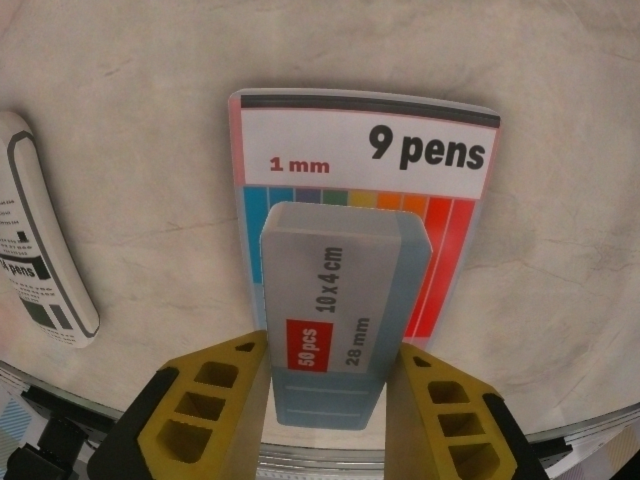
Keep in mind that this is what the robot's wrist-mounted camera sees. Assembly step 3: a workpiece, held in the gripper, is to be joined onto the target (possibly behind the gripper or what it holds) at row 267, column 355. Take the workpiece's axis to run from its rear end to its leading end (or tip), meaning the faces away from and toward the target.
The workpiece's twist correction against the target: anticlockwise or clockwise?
The twist correction is anticlockwise.

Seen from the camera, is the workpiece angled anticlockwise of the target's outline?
No

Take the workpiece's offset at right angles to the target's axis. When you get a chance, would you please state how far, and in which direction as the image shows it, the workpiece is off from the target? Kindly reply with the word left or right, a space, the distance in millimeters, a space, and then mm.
left 8.4 mm
